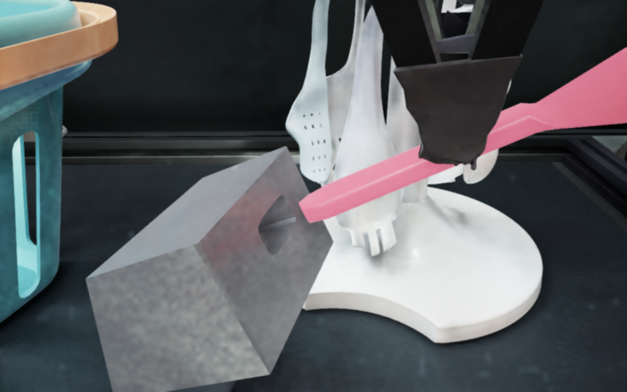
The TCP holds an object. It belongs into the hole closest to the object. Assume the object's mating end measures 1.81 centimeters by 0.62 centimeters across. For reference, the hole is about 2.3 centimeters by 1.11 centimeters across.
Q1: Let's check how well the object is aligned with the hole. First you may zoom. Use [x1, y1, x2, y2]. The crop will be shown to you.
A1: [220, 120, 480, 380]
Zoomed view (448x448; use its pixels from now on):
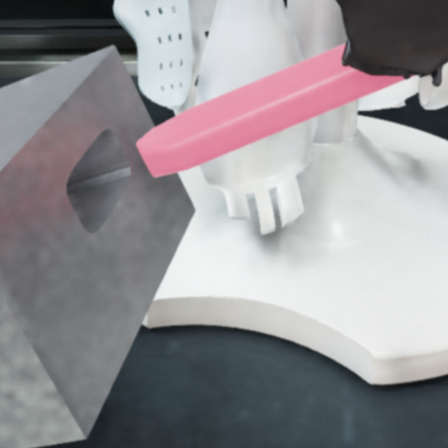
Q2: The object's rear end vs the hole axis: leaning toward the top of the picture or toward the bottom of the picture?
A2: Up
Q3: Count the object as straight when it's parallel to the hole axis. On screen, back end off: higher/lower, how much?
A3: Higher, 3°
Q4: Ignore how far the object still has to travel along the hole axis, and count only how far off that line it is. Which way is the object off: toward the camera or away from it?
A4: Away from the camera, 11.1 mm.
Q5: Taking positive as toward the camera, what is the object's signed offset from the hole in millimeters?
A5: -11.1 mm
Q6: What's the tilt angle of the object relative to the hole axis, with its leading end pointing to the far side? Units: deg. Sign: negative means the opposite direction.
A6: -2
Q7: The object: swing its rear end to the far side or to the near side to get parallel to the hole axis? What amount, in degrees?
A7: 2 degrees to the near side
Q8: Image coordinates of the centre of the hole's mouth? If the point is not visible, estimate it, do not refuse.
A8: (100, 179)
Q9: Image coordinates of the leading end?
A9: (145, 154)
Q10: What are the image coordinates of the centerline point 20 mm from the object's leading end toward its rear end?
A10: (245, 116)
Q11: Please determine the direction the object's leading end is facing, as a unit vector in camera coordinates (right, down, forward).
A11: [-0.86, 0.34, 0.39]
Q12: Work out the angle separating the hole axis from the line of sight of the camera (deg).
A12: 61
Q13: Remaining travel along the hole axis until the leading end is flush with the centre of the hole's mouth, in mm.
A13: 3.9 mm
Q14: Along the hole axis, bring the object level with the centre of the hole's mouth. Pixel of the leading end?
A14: (126, 160)
